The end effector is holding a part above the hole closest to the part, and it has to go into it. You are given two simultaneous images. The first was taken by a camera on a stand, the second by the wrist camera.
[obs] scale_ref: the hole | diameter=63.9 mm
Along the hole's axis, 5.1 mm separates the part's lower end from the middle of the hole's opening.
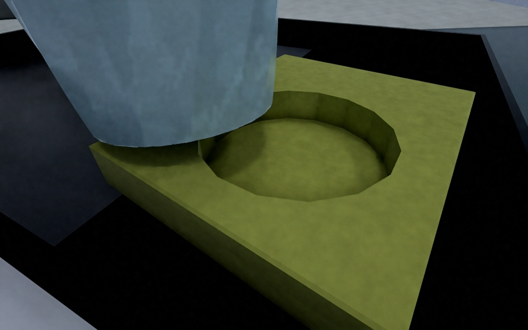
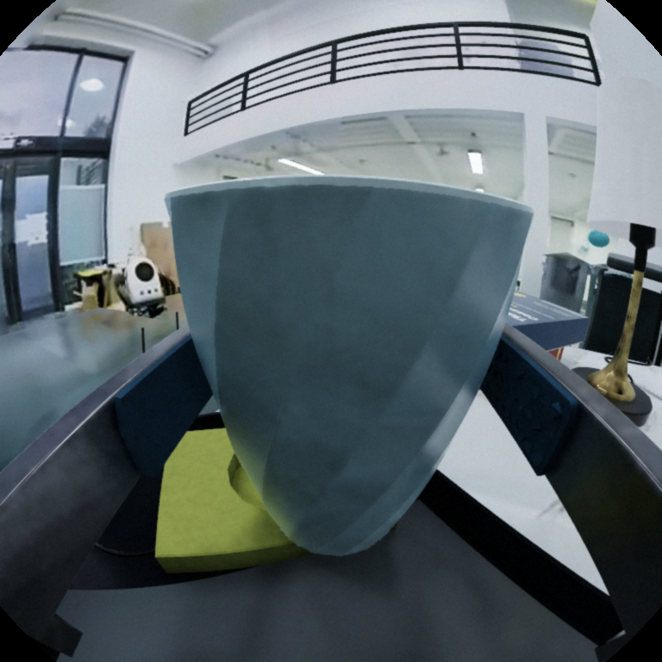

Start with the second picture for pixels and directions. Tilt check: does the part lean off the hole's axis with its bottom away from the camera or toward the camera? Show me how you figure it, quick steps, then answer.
If it were straight, the part would be seen about 40° from end-on
It's seen about 31° from end-on
Its top leans 40 - 31 = 9° toward the camera, so its bottom points away from the camera
=> away
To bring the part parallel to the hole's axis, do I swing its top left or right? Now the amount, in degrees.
right, 1 degree
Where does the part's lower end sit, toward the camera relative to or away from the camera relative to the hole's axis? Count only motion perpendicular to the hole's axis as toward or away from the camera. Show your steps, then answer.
The second picture: bottom at (334, 499), hole at (285, 467)
The first picture: bottom at (186, 107), hole at (295, 130)
Let g be the gap along the axis, d the offset away from the second picture's camera, and s the offset to the right in the second picture
s ≈ 24.3 mm
In the second picture it looks -17.6 mm out along the axis: 0.72 g + 0.69 d - 0.07 s = -17.6
In the first picture it looks 5.6 mm out along the axis: 0.86 g - 0.36 d - 0.37 s = 5.6
Solving: g = 5.1 mm, d = -28.4 mm
=> toward
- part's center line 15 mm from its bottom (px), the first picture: (175, 61)
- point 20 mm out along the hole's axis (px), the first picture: (299, 69)
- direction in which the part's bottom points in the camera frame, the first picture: [0.09, 0.86, 0.51]
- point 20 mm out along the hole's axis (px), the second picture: (283, 439)
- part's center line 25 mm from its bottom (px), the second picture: (336, 469)
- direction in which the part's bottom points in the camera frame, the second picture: [-0.02, 0.89, 0.45]
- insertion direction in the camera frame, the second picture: [-0.03, 0.95, 0.31]
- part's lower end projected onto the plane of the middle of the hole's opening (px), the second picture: (334, 506)
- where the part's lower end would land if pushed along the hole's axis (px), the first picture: (189, 121)
